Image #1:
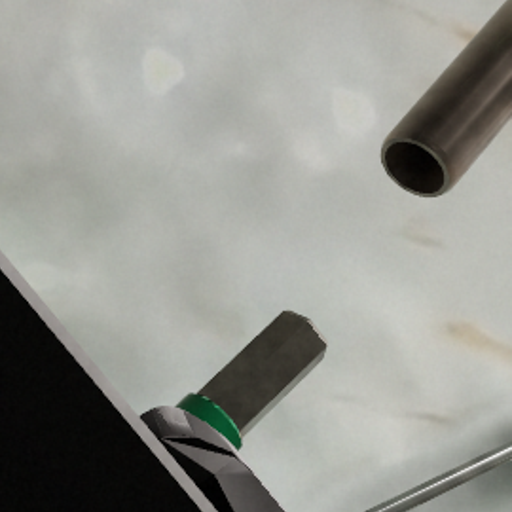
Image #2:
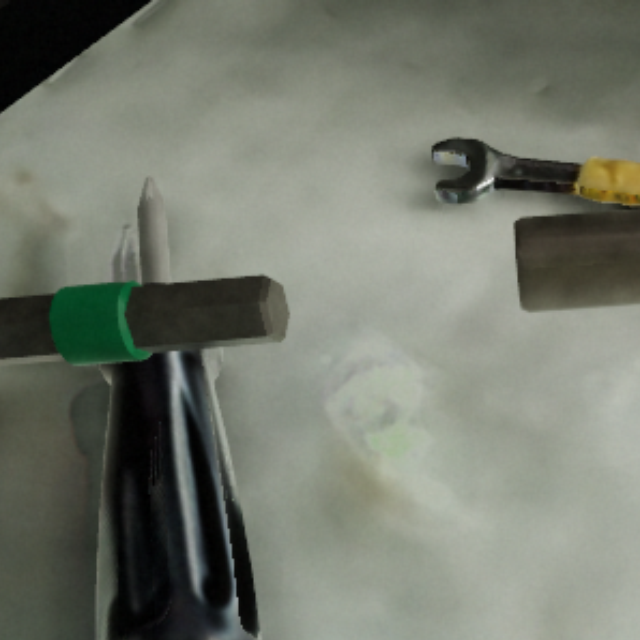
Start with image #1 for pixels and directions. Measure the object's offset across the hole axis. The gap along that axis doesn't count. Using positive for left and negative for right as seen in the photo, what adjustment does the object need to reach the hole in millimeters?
+4 mm

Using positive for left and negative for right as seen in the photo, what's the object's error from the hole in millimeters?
-4 mm

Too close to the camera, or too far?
Too far.

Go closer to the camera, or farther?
Closer.

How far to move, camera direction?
2 mm toward the camera.

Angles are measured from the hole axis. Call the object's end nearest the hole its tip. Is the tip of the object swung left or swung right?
It's swung right.

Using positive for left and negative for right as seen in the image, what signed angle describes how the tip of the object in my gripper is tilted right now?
-5°

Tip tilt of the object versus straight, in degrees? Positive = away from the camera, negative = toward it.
-4°
